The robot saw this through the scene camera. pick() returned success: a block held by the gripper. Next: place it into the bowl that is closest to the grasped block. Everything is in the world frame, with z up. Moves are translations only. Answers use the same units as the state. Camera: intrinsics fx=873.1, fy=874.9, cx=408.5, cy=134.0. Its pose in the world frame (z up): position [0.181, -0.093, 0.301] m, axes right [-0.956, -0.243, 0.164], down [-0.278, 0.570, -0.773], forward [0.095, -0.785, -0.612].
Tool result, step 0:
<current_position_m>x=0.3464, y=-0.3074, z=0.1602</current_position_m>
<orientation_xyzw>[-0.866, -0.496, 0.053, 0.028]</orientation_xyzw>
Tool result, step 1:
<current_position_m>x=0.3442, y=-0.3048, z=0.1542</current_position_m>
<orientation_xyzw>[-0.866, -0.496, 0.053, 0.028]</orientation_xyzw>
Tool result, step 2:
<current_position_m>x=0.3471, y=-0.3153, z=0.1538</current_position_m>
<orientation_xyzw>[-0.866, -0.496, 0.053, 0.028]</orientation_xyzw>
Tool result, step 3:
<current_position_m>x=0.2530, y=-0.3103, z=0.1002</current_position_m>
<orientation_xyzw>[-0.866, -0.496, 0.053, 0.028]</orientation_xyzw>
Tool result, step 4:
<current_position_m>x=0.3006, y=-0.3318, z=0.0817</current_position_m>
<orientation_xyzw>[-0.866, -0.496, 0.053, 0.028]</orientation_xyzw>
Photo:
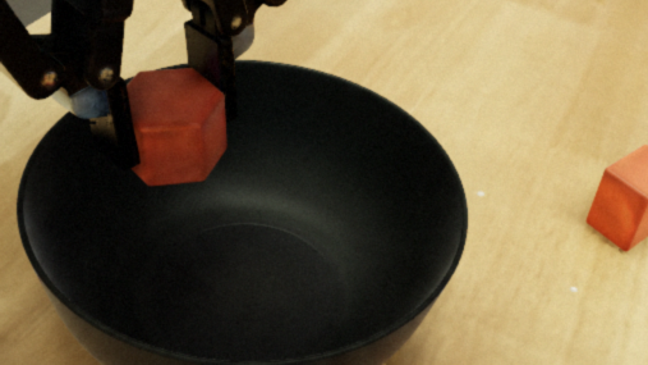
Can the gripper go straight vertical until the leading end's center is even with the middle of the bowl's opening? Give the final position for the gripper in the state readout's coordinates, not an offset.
x=0.3006, y=-0.3318, z=0.0746
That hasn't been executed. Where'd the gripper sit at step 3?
x=0.2530, y=-0.3103, z=0.1002
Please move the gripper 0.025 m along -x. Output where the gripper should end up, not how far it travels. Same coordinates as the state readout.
x=0.2756, y=-0.3318, z=0.0817
